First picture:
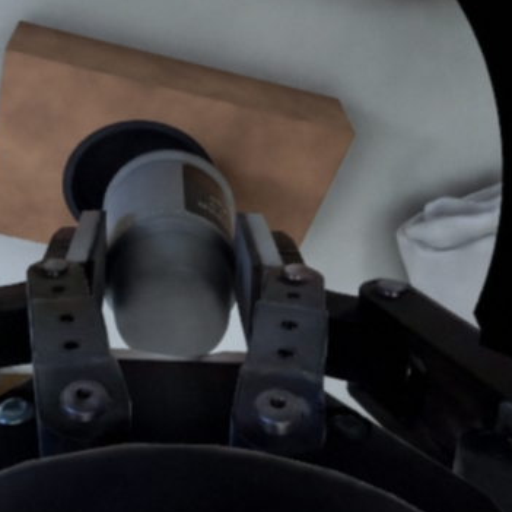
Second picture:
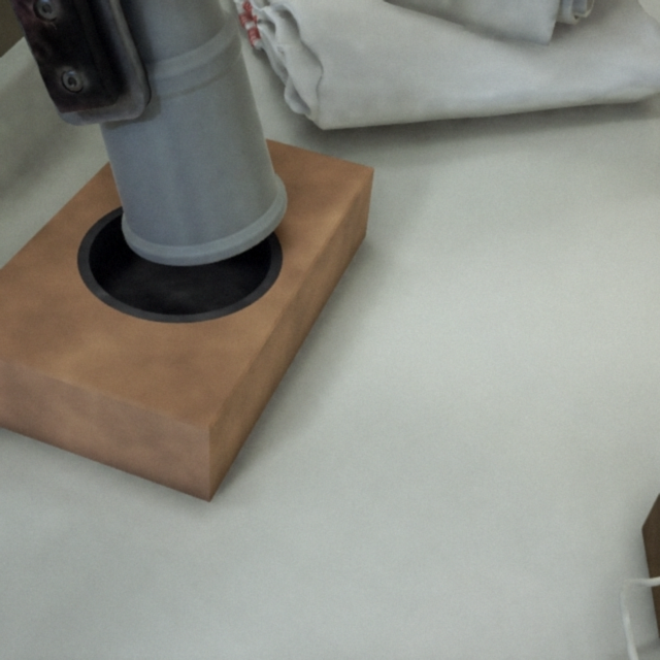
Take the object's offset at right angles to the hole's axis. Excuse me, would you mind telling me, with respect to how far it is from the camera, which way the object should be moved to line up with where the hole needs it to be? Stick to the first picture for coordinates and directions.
Nearer the camera
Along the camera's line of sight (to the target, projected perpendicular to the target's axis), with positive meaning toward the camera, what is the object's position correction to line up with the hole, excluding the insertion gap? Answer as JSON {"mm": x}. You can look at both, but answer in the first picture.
{"mm": 4.6}
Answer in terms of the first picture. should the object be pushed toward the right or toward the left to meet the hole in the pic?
toward the left
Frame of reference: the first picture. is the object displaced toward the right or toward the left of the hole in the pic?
toward the right
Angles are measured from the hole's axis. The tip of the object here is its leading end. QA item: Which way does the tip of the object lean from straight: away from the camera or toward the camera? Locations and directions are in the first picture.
The tip leans 13° away from the camera.
